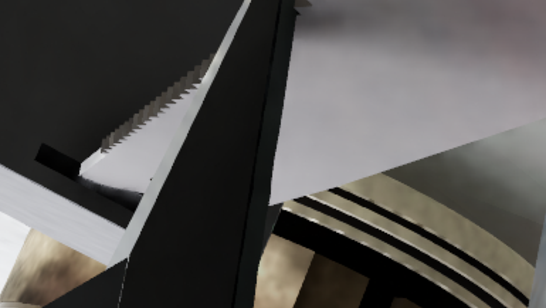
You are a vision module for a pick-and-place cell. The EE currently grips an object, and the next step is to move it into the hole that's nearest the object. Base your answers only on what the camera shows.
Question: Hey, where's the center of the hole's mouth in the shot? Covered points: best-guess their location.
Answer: (118, 193)
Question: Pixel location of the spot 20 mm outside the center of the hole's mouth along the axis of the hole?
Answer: (180, 186)
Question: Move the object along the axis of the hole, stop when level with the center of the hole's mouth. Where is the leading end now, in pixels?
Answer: (147, 192)
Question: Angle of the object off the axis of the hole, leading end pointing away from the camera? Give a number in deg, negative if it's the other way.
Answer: 12
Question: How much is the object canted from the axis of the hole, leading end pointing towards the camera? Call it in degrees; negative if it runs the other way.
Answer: -12
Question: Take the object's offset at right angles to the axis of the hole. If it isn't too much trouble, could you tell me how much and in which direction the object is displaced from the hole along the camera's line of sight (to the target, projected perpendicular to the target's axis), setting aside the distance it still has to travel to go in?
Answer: 4.1 mm away from the camera
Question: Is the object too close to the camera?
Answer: No.
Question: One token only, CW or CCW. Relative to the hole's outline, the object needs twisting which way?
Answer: CW
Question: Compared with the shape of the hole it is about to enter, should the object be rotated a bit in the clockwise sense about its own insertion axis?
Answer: Yes
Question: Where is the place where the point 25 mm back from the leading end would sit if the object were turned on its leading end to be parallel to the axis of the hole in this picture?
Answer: (246, 180)
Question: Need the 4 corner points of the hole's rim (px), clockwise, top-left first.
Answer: (42, 142), (199, 225), (192, 242), (34, 160)
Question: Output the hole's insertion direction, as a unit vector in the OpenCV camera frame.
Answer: [-0.43, 0.10, 0.89]
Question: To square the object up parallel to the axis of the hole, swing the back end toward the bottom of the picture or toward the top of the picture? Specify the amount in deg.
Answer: 4 deg down
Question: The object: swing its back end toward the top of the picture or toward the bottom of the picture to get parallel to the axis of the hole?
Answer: Down
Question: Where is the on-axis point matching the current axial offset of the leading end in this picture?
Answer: (132, 191)
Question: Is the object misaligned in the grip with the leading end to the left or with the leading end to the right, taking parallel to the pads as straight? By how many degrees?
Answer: 0 deg
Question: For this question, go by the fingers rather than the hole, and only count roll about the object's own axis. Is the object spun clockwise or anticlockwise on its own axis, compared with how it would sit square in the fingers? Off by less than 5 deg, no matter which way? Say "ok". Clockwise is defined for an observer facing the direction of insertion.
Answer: Anticlockwise
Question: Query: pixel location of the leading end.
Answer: (161, 190)
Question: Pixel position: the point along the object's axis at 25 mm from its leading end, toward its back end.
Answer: (201, 170)
